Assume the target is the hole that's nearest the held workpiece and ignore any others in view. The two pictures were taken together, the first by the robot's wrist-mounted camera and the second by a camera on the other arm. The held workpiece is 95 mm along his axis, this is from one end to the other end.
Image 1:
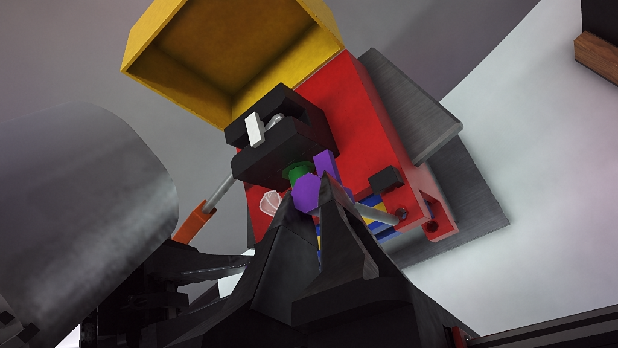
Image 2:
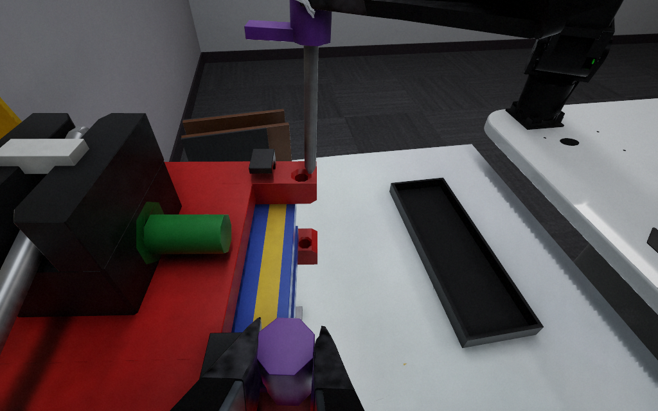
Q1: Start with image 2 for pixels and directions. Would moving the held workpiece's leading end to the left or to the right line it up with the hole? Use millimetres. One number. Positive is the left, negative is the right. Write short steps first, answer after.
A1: Leading end at x=310, y=173, hole at x=301, y=175
Gap along the axis ≈ 3.0 mm
Pushed straight in, it lands at x=310, y=177
Its miss has a component of 9.0 px to the right
Scale that way ≈ 1.78 px/mm
Offset = 9.0 / 1.78 = 5.1 mm
=> 5.1

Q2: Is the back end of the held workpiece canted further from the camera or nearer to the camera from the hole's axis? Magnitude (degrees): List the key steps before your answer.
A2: If it were straight, the held workpiece would be seen about 52° from end-on
It's seen about 52° from end-on
Its back end leans 52 - 52 = 0°
=> 0°

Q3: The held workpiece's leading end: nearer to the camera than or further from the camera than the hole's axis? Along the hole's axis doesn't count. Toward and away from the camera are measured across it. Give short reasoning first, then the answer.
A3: Image 2: leading end at x=310, y=173, hole at x=301, y=175
Image 1: leading end at x=397, y=221, hole at x=399, y=213
Let g be the gap along the axis, d the offset away from image 2's camera, and s the offset to the right in image 2
s ≈ 5.0 mm
In image 2 it looks 0.9 mm out along the axis: 0.78 g + 0.62 d - 0.01 s = 0.9
In image 1 it looks -0.7 mm out along the axis: 0.42 g - 0.59 d - 0.68 s = -0.7
Solving: g = 3.1 mm, d = -2.4 mm
=> nearer

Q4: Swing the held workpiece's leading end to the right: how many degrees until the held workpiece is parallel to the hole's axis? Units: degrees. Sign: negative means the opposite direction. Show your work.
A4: Leading end at x=310, y=173
50 mm back along its center line: x=310, y=84
If it were straight, that would be at x=307, y=85
The difference has a component of 3.0 px to the right
At about 2.23 px/mm, that's 3.0 / 2.23 = 1.3 mm
Its back end leans asin(1.3 / 50) = 1° that way, so its leading end points to the left
=> 1

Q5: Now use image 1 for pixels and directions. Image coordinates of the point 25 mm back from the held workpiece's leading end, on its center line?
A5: x=379, y=215

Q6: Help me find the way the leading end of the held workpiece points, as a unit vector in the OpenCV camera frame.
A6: [0.58, 0.23, 0.78]

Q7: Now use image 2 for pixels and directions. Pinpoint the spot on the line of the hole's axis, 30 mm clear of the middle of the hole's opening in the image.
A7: x=298, y=128

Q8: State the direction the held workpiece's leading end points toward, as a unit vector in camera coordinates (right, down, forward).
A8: [-0.04, 0.73, 0.68]

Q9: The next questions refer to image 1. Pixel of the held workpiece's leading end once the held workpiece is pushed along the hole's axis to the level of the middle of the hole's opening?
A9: x=399, y=222
